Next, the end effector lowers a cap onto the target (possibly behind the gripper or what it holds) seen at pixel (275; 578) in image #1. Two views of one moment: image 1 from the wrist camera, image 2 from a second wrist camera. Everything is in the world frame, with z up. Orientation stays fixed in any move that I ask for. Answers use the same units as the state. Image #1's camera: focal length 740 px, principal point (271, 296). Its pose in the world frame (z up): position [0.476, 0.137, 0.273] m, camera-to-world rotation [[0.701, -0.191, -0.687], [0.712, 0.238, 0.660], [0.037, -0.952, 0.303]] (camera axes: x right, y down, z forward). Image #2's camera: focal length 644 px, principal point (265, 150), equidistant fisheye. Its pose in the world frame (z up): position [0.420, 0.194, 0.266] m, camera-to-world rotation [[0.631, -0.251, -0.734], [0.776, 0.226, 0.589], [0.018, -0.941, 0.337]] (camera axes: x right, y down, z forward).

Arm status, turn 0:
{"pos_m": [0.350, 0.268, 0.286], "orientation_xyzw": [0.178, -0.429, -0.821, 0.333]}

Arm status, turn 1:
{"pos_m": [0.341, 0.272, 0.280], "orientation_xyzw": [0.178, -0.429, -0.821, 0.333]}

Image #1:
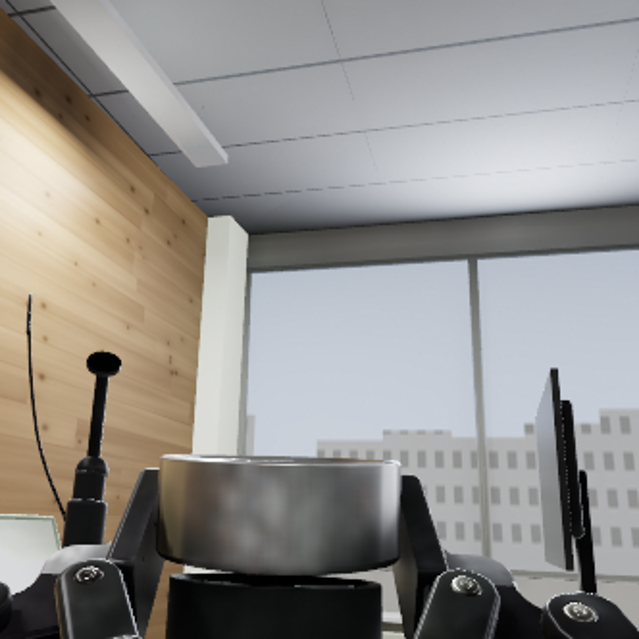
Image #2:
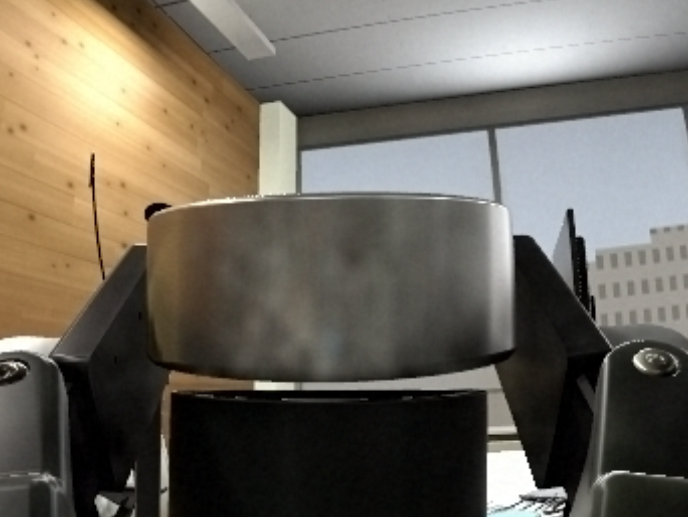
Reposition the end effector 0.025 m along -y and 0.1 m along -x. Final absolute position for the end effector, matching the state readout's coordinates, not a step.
[0.241, 0.247, 0.280]
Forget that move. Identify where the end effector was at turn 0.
[0.350, 0.268, 0.286]
